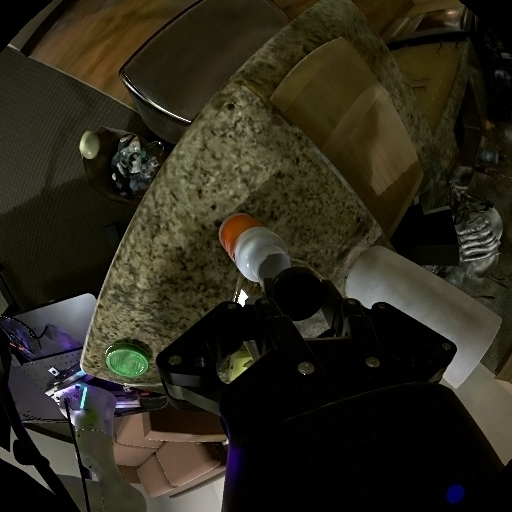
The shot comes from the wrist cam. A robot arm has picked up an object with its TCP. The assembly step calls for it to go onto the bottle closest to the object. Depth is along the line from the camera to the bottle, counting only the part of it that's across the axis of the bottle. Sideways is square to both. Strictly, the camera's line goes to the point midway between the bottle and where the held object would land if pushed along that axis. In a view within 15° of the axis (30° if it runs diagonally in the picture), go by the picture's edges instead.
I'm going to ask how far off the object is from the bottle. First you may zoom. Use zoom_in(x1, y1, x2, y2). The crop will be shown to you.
zoom_in(240, 230, 340, 330)
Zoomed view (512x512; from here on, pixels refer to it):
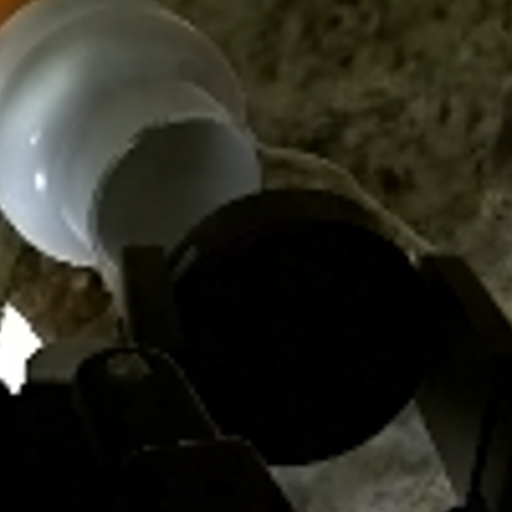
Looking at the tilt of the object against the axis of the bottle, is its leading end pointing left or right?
Right
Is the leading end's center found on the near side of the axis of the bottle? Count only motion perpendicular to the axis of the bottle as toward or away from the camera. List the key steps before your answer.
Leading end at (281, 308), bottle at (181, 202)
Gap along the axis ≈ 30.3 mm
Pushed straight on, it lands at (191, 216)
Its miss has a component of 16.7 px to the far side
Scale that way ≈ 4.5 px/mm
Offset = 16.7 / 4.5 = 3.7 mm
Final answer: No
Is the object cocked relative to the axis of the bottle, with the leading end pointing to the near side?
No
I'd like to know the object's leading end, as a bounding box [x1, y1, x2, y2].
[150, 184, 407, 420]
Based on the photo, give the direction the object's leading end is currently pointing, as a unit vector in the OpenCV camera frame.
[-0.03, -0.31, 0.95]
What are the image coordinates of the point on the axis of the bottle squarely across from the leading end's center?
(272, 294)
